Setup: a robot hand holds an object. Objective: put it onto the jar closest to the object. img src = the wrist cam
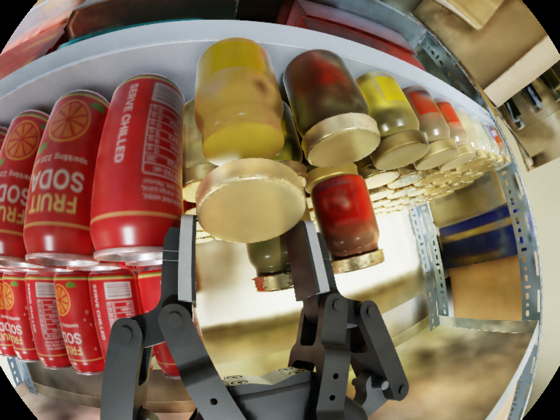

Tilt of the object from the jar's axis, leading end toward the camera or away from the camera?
away
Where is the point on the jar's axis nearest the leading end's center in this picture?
(251, 198)
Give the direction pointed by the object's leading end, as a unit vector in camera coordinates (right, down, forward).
[-0.18, -0.80, 0.58]
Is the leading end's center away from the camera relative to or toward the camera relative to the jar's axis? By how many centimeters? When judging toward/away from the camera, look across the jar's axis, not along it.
0.0 cm
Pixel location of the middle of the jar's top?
(243, 148)
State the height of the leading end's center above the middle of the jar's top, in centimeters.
2.8
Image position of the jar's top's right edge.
(284, 143)
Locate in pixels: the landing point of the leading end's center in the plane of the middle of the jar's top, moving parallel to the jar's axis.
(242, 148)
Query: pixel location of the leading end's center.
(249, 198)
